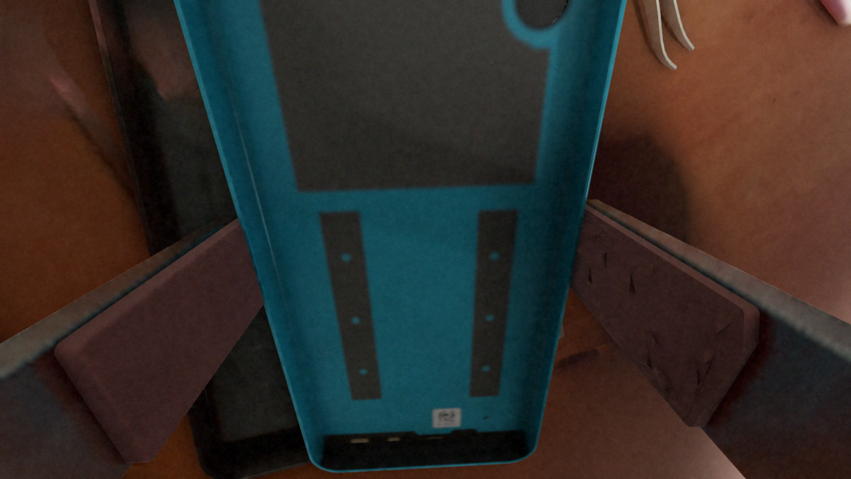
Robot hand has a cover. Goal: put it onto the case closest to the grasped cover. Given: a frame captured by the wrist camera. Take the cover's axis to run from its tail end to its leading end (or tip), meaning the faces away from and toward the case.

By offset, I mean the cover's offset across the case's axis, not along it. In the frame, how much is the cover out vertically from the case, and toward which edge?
2 mm, toward the top edge

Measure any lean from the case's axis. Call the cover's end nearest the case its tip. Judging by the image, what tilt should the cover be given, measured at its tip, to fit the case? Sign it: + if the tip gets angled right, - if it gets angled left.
-13°

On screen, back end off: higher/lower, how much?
Lower, 14°

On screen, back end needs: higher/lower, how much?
Higher, 14°

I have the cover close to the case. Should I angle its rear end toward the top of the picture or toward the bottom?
Top

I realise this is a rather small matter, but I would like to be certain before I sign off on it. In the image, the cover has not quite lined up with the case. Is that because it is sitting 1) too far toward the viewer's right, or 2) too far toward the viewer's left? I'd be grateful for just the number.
1

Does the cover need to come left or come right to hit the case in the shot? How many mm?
Left, 32 mm
